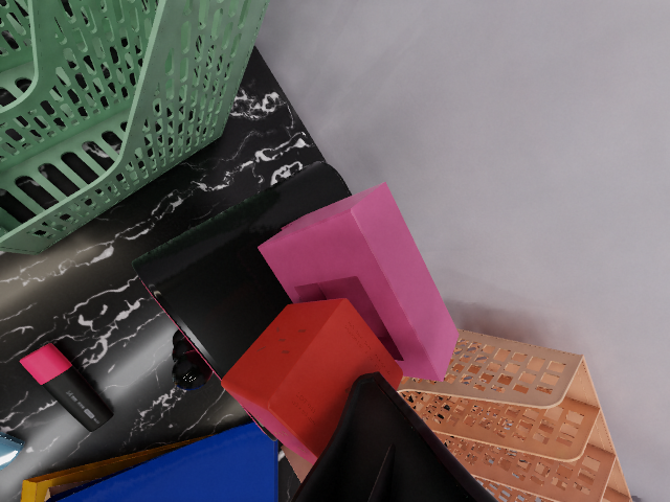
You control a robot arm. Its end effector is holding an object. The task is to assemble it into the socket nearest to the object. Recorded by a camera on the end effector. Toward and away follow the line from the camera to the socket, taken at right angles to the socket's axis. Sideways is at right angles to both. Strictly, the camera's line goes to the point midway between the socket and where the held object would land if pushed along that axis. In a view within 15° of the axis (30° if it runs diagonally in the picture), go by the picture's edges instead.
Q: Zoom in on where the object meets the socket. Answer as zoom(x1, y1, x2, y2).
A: zoom(260, 210, 490, 440)
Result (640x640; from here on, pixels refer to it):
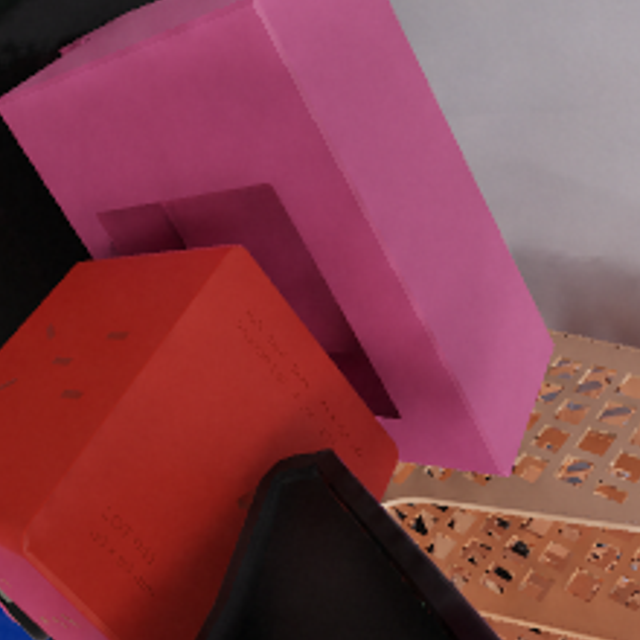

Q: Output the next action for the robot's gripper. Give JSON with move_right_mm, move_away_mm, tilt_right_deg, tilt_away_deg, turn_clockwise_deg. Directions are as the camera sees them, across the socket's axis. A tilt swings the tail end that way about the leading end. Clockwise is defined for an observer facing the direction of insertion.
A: {"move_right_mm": -3.9, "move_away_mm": 0.2, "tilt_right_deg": -3, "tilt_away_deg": -6, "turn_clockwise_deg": 3}

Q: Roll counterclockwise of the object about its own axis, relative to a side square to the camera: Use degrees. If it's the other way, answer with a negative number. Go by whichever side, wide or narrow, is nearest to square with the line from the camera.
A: -33.0
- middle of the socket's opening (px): (237, 308)
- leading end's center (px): (230, 345)
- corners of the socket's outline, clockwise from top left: (94, 213), (270, 182), (402, 419), (212, 400)
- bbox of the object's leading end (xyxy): [83, 238, 403, 449]
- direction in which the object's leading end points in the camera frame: [0.53, -0.60, 0.60]
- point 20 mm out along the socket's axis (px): (187, 371)
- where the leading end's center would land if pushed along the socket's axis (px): (250, 319)
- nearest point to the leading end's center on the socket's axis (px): (216, 334)
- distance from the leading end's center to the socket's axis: 3.9 mm
